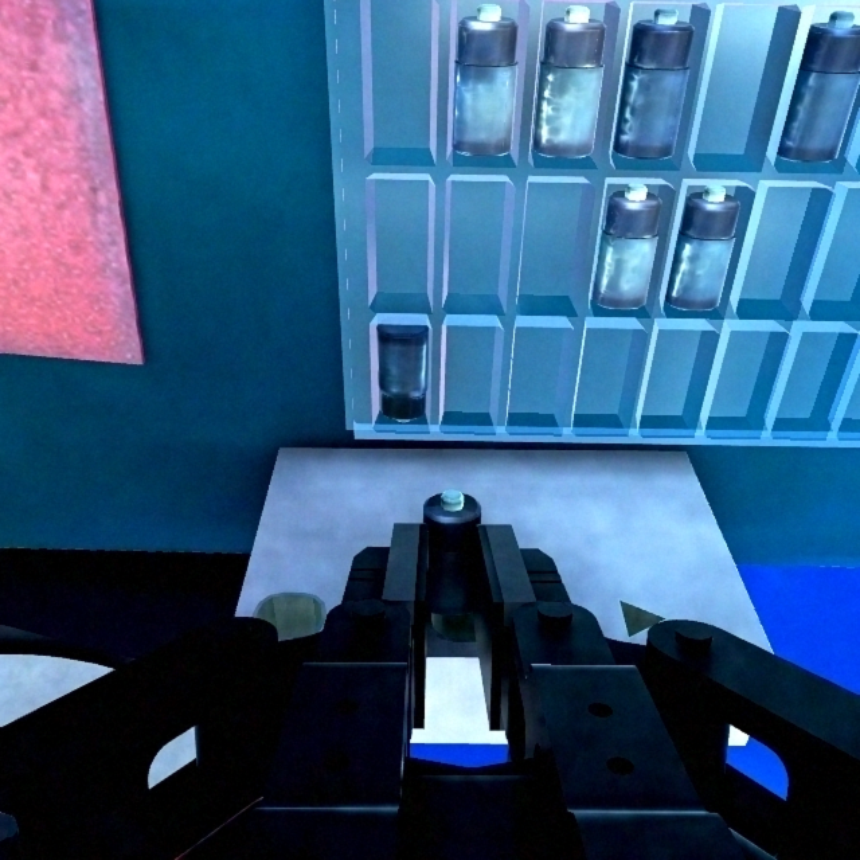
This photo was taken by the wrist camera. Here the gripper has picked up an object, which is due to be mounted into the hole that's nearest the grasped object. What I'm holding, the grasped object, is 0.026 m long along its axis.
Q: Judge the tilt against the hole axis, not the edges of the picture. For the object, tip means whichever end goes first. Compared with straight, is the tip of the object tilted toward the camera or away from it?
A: The tip is tilted 6° toward the camera.
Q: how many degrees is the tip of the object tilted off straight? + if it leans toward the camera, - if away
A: +6°
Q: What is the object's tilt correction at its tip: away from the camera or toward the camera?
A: The tip needs 6° away from the camera.
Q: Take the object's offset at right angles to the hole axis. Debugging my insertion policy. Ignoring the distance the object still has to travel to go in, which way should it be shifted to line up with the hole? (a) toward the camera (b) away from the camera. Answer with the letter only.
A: a
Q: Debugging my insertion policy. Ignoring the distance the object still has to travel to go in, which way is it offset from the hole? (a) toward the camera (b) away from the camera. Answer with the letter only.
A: b
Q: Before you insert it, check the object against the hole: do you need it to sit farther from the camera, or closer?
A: Closer
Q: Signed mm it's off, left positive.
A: 3.0 mm
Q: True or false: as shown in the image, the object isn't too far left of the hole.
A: False
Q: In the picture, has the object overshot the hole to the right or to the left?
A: It has overshot to the left.
